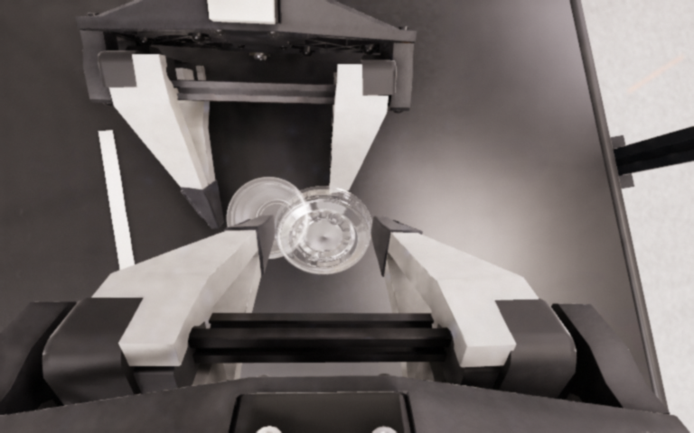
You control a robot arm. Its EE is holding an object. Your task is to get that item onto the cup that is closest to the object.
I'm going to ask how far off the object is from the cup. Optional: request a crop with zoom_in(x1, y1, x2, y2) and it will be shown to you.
zoom_in(190, 60, 500, 370)
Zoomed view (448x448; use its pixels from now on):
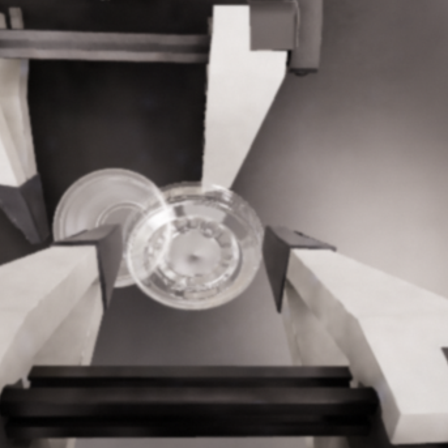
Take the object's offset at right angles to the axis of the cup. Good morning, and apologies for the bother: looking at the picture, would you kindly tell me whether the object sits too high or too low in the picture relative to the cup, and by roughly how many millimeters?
Too low, by 7.1 mm
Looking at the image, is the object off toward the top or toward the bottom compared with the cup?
It's off toward the bottom of the image.
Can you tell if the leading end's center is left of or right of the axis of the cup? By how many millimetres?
29.2 mm right
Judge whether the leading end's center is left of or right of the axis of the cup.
Right
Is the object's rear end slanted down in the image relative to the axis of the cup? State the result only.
Yes
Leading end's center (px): (193,246)
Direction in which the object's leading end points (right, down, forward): [-0.05, -0.51, 0.86]
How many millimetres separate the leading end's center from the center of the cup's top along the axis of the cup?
Unclear from nearly end-on: probably 15 to 35 mm. A look from the side would settle it.
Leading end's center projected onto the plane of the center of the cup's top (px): (193,246)
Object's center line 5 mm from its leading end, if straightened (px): (193,246)
